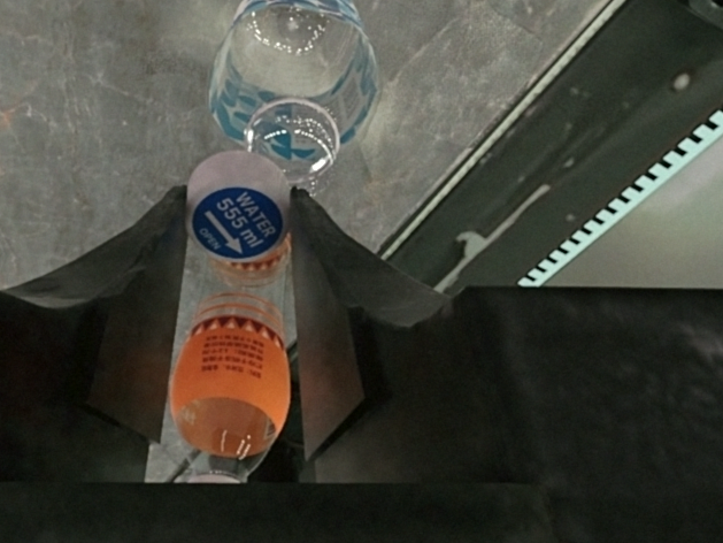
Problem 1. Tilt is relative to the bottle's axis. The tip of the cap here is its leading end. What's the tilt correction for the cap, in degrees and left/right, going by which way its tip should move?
5° right
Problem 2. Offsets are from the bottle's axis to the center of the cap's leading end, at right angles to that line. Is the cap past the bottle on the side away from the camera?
Yes
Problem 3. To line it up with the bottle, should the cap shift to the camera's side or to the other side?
the camera's side
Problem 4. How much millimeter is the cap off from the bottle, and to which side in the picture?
14.5 mm to the left
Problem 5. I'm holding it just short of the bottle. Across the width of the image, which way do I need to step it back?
To the right.
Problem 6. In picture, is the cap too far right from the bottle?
No
